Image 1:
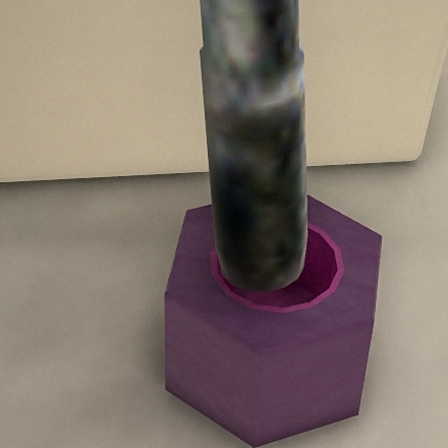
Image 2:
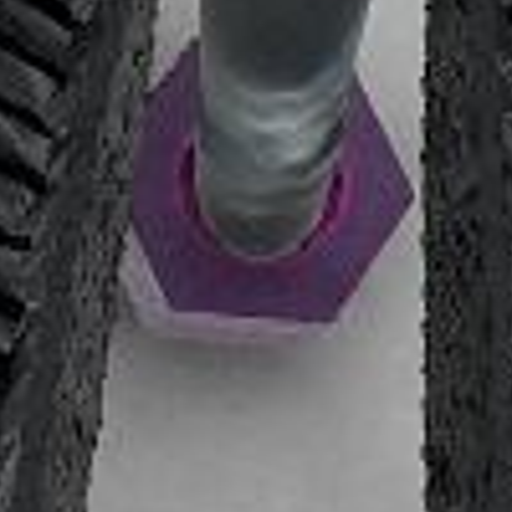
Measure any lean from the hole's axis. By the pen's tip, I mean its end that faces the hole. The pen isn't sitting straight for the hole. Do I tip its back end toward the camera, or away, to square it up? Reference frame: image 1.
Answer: Toward
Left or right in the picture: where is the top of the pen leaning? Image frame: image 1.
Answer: Left
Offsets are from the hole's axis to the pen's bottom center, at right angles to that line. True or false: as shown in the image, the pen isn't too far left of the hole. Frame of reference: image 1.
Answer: False
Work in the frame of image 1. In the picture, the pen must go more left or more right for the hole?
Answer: More right
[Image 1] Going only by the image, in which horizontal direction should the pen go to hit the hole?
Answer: Rightward
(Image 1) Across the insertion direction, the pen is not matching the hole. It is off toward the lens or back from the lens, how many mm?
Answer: Toward the lens, 3.3 mm.
